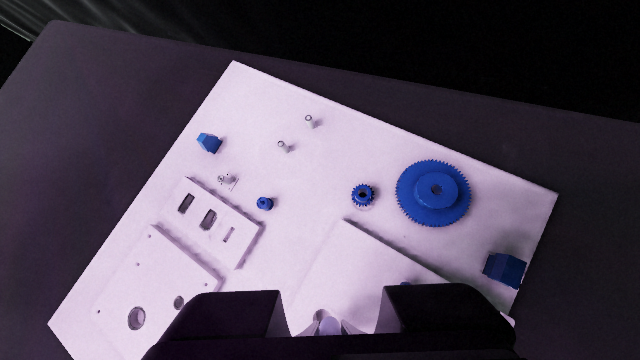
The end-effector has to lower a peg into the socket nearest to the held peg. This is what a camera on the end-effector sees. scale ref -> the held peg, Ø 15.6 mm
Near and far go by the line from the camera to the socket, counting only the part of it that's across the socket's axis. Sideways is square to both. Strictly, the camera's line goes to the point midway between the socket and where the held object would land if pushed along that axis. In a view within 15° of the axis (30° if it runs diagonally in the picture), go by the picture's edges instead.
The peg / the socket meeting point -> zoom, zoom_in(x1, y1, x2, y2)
zoom_in(280, 260, 380, 360)
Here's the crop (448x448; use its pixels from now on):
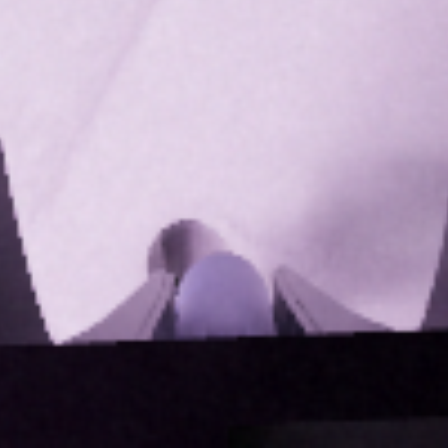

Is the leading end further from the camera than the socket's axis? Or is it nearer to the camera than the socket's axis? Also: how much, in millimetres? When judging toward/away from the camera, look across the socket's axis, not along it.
7.2 mm nearer

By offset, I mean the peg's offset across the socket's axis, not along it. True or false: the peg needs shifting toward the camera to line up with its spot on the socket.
False

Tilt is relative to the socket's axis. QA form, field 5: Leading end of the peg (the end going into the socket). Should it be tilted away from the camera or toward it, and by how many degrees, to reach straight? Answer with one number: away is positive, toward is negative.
-11°

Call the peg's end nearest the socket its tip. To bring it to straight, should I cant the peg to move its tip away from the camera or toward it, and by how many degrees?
Tip toward the camera, 11°

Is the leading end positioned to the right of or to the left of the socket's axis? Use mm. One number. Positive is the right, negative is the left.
7.3

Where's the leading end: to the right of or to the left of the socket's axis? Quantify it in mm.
7.3 mm right

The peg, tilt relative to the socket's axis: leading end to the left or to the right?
left

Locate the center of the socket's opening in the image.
[191, 270]

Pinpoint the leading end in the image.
[223, 307]

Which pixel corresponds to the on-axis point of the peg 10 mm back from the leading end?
[224, 324]

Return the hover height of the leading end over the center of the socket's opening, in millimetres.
24.2

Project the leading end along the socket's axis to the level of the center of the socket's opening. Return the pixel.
[241, 251]
